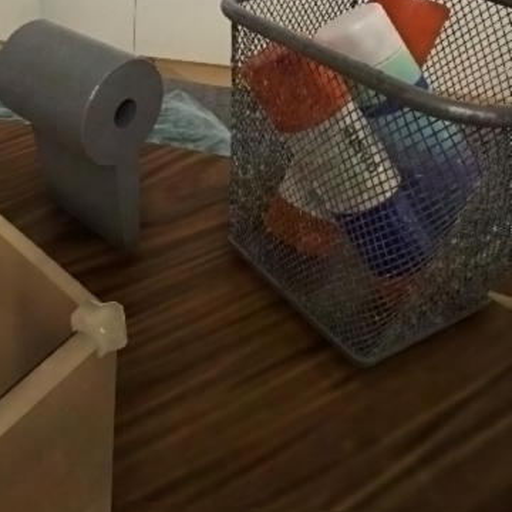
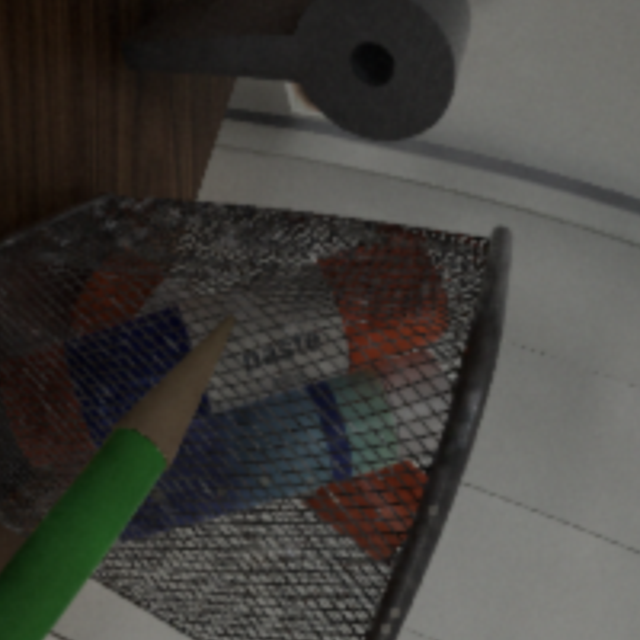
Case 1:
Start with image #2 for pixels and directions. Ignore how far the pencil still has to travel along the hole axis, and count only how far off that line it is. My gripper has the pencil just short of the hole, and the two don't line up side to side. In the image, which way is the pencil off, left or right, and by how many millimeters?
Right, 2.0 mm
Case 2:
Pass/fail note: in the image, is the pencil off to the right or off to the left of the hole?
Off to the right
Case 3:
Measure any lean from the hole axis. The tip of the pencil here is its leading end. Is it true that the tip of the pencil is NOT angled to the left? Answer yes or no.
yes
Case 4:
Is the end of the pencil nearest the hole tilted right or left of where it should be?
right
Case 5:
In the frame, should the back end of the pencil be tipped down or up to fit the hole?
up
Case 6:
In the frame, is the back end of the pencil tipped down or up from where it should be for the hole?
down
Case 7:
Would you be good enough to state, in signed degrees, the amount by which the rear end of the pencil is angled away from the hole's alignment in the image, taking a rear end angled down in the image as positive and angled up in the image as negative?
+12°
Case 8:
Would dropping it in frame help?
Yes
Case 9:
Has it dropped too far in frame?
No
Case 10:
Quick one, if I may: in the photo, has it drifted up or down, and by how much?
Up, 2.0 mm
